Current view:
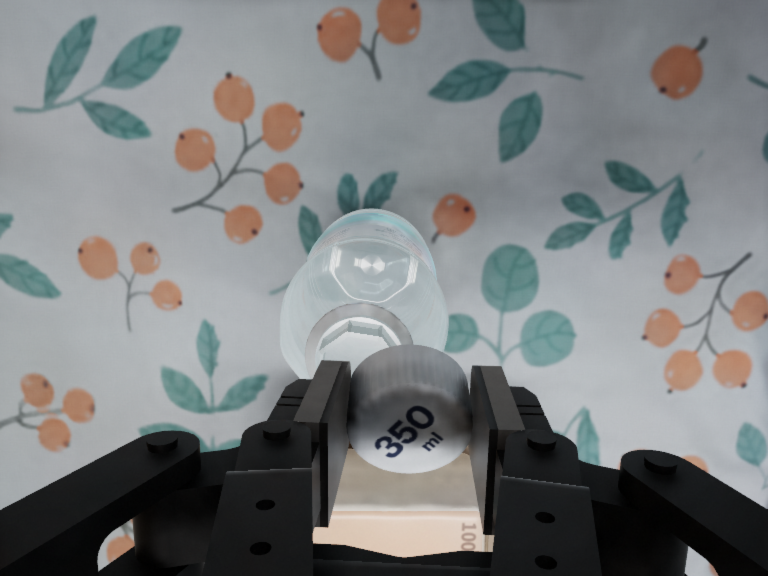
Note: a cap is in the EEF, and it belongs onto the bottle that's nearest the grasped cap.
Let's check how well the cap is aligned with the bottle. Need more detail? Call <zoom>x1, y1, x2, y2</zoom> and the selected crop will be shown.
<zoom>230, 240, 560, 570</zoom>
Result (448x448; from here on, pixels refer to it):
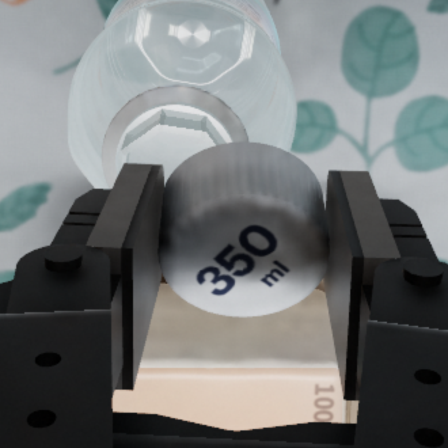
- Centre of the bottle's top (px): [173, 181]
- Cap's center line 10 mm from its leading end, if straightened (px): [243, 225]
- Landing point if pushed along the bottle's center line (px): [239, 175]
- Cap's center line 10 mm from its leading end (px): [243, 243]
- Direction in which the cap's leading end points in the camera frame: [0.00, -0.56, 0.83]
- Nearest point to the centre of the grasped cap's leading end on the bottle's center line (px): [169, 210]
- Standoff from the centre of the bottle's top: 15.0 mm
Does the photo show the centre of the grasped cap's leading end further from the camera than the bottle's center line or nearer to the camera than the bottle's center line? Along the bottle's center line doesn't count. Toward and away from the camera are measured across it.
Nearer
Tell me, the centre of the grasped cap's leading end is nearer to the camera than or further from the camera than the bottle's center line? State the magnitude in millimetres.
Nearer, 1.7 mm
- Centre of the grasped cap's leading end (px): [242, 203]
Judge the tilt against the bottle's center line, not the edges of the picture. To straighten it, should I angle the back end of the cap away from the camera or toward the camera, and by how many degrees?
Toward the camera, 21 degrees
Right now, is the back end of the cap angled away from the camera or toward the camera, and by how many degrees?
Away from the camera, 21 degrees
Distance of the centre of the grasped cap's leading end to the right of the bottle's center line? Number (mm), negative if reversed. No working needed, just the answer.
13.3
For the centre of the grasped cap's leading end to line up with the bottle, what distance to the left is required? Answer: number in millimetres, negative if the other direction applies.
13.3
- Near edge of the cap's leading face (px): [246, 140]
